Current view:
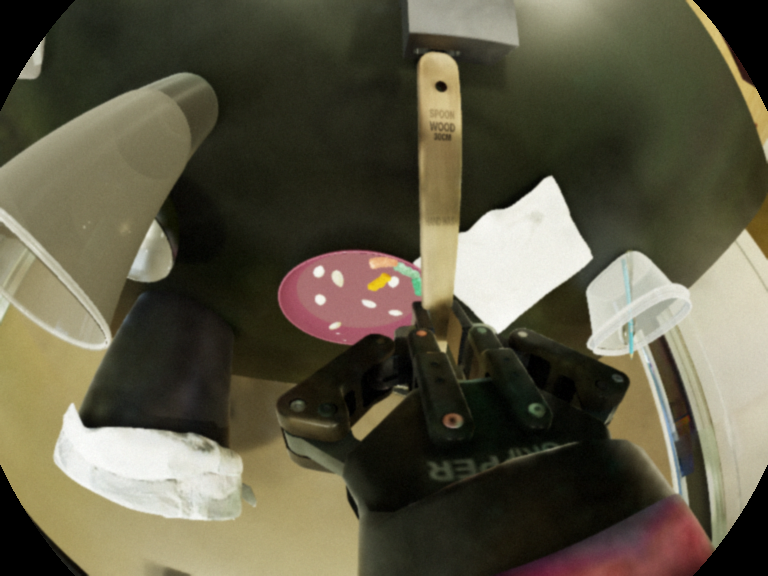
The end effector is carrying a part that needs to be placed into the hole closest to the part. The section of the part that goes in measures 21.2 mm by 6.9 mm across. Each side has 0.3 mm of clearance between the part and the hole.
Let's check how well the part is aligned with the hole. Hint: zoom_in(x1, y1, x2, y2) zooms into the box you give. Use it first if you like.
zoom_in(340, 0, 530, 190)
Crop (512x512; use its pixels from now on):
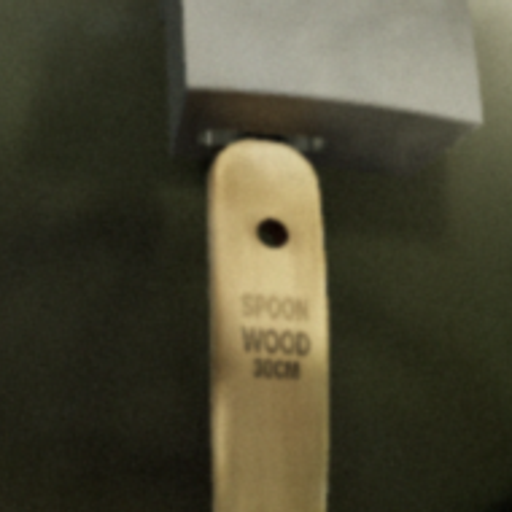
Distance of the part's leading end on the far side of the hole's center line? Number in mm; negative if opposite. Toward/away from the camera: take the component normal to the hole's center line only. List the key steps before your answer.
Leading end at (260, 145), hole at (261, 140)
Gap along the axis ≈ 1.2 mm
Pushed straight in, it lands at (260, 140)
Its miss has a component of 0.1 px toward the camera
Scale that way ≈ 1.8 px/mm
Offset = 0.1 / 1.8 = 0.1 mm
Final answer: -0.1
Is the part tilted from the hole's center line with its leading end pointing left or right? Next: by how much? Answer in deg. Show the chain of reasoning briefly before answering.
Leading end at (260, 145)
50 mm back along its center line: (271, 387)
If it were straight, that would be at (266, 389)
The difference has a component of 4.4 px right
At about 5.42 px/mm, that's 4.4 / 5.42 = 0.8 mm
Its tail end leans asin(0.8 / 50) = 1° that way, so its leading end points left
Final answer: 1° left
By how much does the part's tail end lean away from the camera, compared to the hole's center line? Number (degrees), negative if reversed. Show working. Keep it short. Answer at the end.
If it were straight, the part would be seen about 68° from end-on
It's seen about 64° from end-on
Its tail end leans 68 - 64 = 4° toward the camera, so its leading end points away from the camera
Final answer: -4
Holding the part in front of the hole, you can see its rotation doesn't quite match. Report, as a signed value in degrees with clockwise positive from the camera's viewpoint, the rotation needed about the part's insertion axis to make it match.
-8 degrees
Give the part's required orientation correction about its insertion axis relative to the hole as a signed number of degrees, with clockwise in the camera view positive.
-8°
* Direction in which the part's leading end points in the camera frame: [-0.02, -0.94, -0.34]
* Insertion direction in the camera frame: [-0.02, -0.91, -0.41]
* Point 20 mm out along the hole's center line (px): (265, 233)
